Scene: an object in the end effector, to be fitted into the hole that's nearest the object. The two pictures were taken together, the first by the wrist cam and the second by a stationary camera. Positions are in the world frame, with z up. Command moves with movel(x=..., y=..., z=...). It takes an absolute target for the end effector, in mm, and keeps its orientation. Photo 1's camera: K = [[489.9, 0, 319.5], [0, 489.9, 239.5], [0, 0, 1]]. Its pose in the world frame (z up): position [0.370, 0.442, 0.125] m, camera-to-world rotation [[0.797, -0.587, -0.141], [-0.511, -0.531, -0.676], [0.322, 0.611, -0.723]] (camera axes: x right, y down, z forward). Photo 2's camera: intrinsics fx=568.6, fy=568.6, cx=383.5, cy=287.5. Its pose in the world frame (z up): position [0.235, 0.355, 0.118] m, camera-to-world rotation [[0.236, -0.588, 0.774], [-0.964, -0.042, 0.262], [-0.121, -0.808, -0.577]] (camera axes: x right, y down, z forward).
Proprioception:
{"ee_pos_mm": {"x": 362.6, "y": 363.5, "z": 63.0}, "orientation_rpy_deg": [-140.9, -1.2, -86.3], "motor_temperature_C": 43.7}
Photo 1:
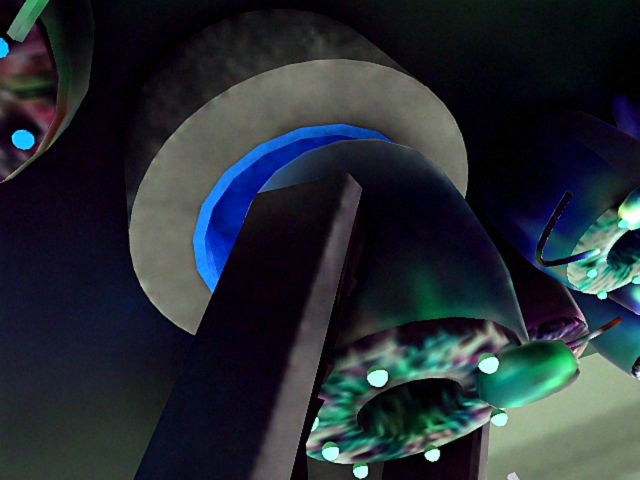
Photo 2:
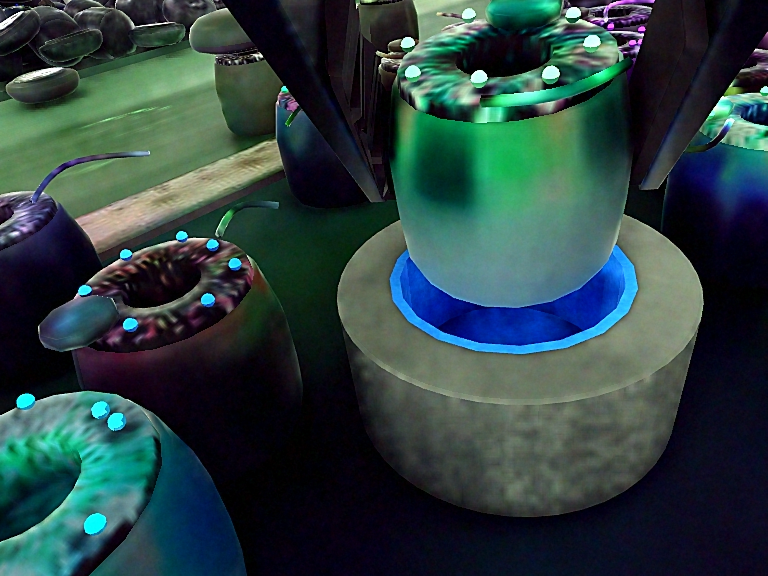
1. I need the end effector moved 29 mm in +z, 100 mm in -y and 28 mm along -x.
movel(x=334.6, y=263.5, z=92.0)
